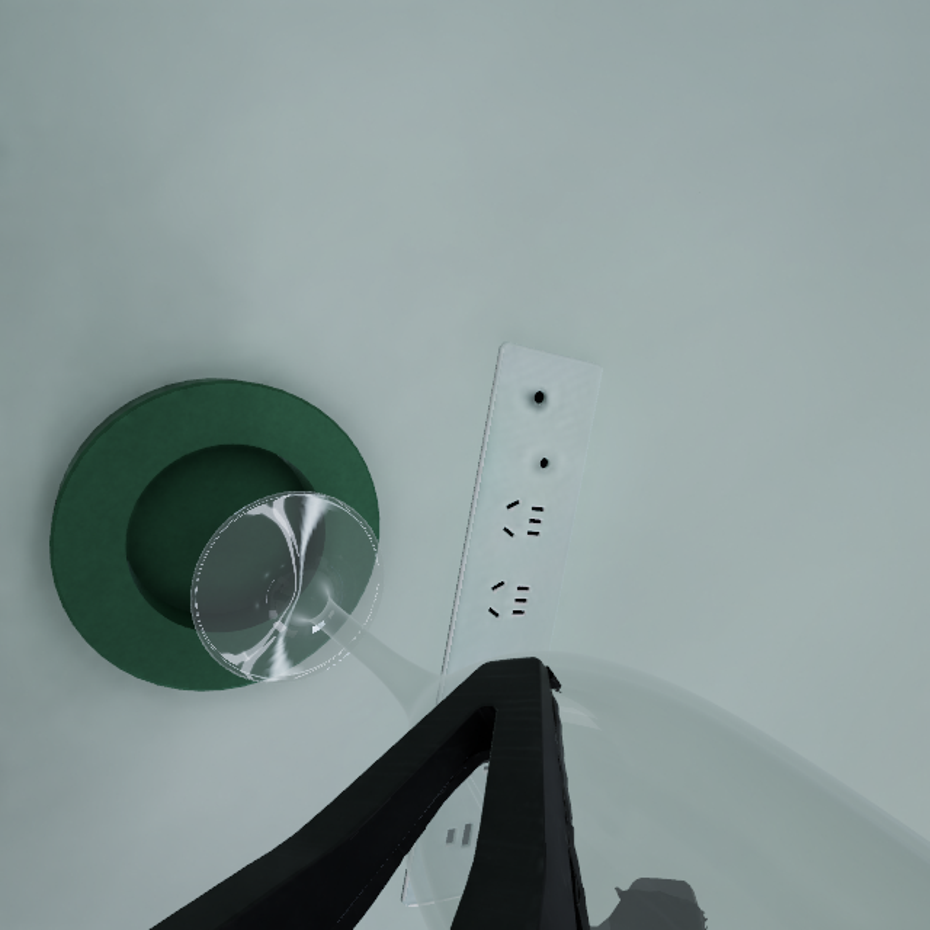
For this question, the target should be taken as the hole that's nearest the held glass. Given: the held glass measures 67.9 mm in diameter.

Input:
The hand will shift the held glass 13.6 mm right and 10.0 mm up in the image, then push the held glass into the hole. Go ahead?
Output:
Not yet. That move goes the wrong way. Swing the held glass's tail end 3.1° left, pivoting on its leading end. Shift the held glass 13.6 mm left and 10.0 mm up in the image. Then push it straight in.
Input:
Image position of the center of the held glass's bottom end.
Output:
(292, 586)
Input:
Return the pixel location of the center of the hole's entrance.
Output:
(231, 539)
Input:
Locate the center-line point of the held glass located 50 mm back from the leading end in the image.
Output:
(345, 632)
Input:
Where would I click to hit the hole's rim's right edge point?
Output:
(325, 528)
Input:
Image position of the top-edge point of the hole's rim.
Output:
(226, 444)
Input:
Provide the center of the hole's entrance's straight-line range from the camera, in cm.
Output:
29.1 cm
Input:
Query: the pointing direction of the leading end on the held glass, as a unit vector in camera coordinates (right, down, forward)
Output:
[-0.51, -0.12, 0.85]
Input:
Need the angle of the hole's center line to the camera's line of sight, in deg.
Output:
16.7°
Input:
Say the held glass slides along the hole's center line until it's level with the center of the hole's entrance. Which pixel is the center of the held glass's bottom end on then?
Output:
(268, 560)
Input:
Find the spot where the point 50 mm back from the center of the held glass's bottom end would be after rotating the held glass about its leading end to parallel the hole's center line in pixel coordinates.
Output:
(336, 636)
